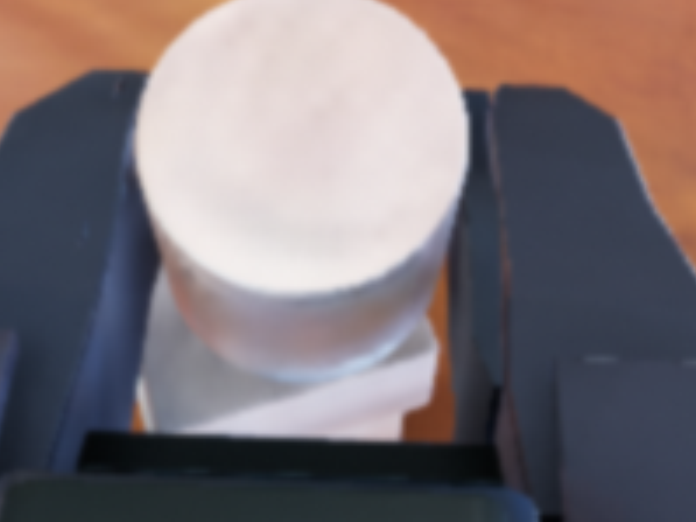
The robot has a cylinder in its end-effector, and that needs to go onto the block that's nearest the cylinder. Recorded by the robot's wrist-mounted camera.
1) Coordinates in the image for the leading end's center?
(304, 240)
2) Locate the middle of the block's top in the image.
(264, 269)
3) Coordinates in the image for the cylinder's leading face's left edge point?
(164, 245)
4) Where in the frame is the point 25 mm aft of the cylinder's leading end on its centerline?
(302, 147)
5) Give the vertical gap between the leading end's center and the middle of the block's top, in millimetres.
7 mm
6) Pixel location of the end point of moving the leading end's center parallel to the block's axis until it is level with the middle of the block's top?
(304, 272)
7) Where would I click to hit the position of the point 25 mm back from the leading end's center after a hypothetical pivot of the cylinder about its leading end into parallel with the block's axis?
(304, 111)
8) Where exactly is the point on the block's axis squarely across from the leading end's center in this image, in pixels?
(262, 237)
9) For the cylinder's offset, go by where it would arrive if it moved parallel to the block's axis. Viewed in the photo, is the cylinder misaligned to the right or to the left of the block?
Right
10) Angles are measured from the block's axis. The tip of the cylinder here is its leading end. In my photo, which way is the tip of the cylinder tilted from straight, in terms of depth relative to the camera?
Away from the camera
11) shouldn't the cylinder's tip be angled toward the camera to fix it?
yes
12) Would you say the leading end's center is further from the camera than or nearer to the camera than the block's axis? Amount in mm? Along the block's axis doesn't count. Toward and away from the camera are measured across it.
0 mm
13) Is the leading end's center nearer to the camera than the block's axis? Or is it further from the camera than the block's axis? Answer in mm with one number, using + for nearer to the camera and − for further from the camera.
0
